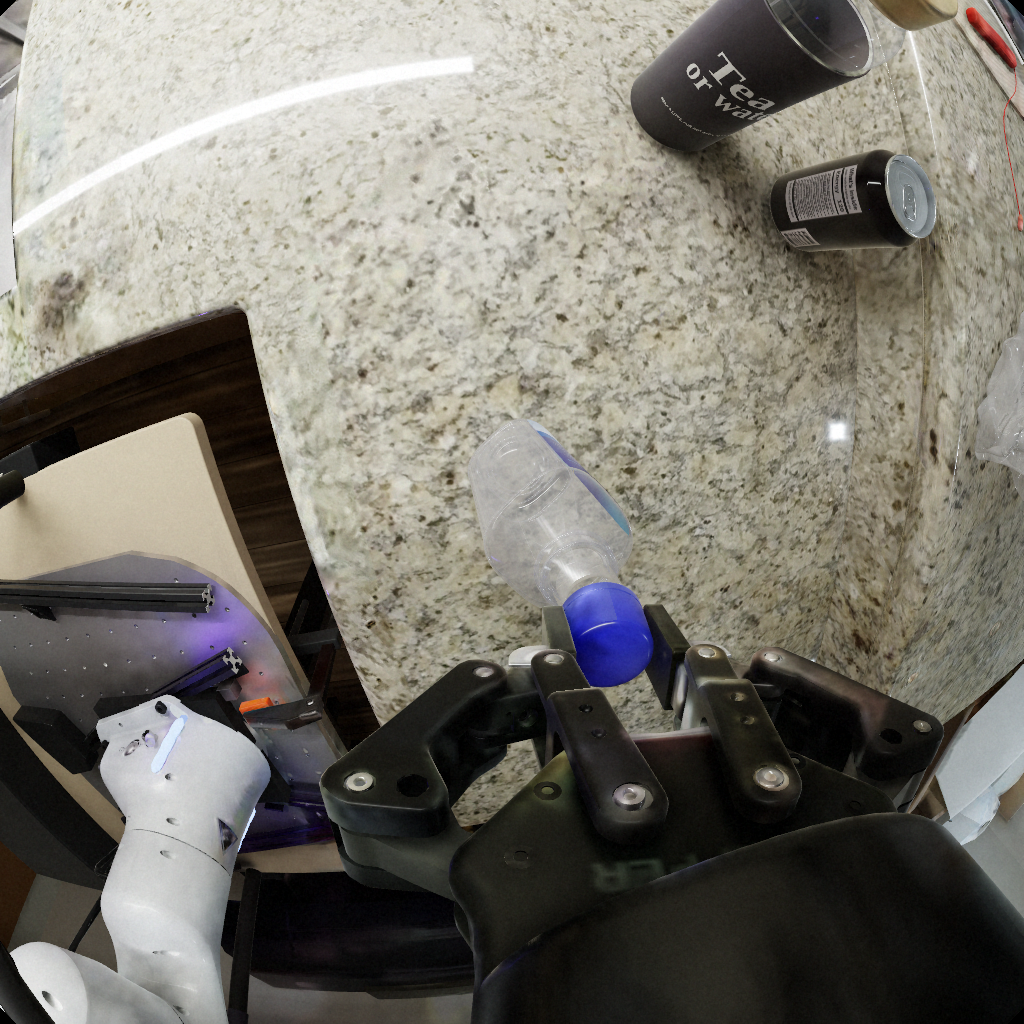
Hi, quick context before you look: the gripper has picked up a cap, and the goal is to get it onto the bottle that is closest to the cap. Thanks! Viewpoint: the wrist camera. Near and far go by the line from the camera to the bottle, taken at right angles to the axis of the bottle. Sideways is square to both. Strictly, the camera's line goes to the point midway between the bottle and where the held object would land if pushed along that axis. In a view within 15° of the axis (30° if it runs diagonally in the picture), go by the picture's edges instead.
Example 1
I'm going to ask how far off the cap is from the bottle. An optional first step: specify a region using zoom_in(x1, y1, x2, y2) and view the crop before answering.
zoom_in(520, 550, 690, 720)
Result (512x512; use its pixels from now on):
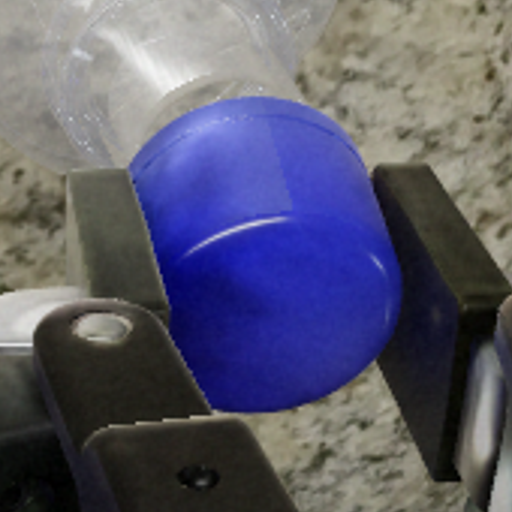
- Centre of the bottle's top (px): [221, 157]
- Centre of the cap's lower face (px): [242, 202]
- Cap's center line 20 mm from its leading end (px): [268, 309]
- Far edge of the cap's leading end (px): [287, 287]
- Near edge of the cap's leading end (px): [191, 108]
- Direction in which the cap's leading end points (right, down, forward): [0.00, -0.41, 0.91]
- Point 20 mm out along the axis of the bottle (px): [272, 250]
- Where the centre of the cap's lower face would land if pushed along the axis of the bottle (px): [223, 167]
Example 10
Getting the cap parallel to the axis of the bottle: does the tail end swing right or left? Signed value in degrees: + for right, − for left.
8.5
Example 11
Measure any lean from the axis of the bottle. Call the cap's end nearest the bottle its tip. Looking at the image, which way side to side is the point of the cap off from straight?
Right
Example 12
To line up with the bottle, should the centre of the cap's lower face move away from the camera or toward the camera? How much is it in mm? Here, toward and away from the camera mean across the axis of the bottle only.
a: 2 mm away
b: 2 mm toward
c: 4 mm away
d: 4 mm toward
b
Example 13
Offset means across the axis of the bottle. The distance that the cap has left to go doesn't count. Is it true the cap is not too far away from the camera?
No
